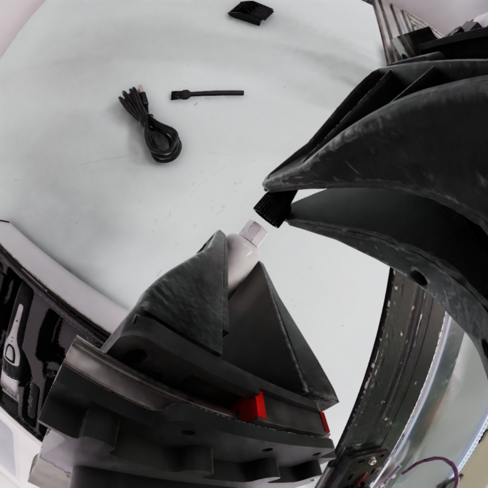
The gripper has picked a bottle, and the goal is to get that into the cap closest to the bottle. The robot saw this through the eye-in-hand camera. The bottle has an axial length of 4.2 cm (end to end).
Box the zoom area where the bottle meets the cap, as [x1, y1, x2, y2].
[200, 190, 300, 290]
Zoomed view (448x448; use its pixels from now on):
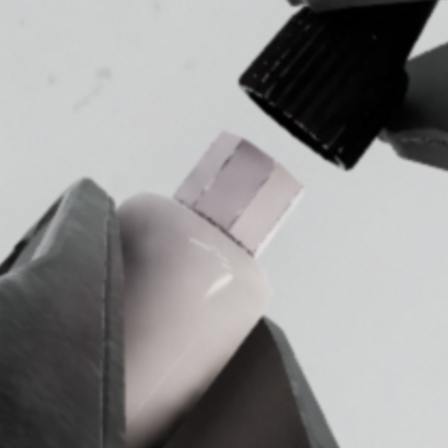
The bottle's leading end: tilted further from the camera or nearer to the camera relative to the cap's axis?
Further
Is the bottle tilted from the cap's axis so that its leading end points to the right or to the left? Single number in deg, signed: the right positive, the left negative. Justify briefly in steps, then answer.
Leading end at [263, 163]
20 mm back along its center line: [156, 305]
If it were straight, that would be at [152, 301]
The difference has a component of 5.8 px to the right
At about 8.93 px/mm, that's 5.8 / 8.93 = 0.6 mm
Its back end leans asin(0.6 / 20) = 2° that way, so its leading end points to the left
So: -2
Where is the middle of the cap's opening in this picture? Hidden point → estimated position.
[292, 127]
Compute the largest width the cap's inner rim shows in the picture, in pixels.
121 px
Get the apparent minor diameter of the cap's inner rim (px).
12 px
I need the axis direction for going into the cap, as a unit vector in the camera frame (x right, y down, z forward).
[0.62, -0.78, -0.03]
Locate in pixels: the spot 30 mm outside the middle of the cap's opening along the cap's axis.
[122, 340]
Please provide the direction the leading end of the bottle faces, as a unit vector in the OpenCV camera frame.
[0.60, -0.80, 0.09]
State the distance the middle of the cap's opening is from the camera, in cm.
12.0 cm
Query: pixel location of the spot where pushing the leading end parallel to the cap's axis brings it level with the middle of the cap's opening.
[290, 129]
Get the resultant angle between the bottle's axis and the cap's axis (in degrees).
7 degrees
